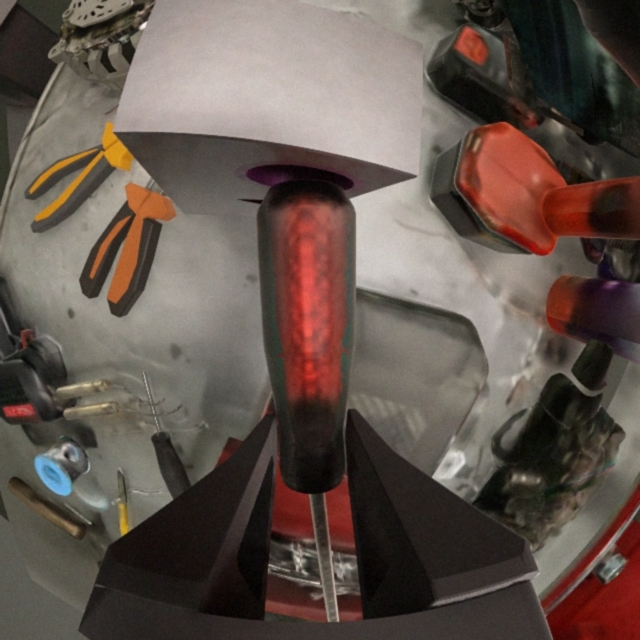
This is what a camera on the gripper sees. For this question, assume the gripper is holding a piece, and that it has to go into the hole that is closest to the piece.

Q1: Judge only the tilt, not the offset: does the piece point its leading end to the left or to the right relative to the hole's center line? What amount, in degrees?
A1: 9 degrees left
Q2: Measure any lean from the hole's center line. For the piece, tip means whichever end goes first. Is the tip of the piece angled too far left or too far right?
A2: Too far left
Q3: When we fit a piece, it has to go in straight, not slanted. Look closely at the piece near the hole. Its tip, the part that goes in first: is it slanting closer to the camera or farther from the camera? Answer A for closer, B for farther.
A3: B
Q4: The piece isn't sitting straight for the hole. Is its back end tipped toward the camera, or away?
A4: Toward
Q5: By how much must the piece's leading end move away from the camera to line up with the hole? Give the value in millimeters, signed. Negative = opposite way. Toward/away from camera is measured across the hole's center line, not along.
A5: 0.5
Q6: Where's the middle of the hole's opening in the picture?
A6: [299, 179]
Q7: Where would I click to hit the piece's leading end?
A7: [304, 186]
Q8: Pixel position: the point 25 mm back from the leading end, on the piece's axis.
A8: [309, 266]
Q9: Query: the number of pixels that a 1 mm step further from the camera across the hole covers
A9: 0.8
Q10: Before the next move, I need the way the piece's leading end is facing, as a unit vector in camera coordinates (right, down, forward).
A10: [-0.06, -0.99, -0.13]
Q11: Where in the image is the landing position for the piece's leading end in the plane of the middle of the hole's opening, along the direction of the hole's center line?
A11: [305, 180]
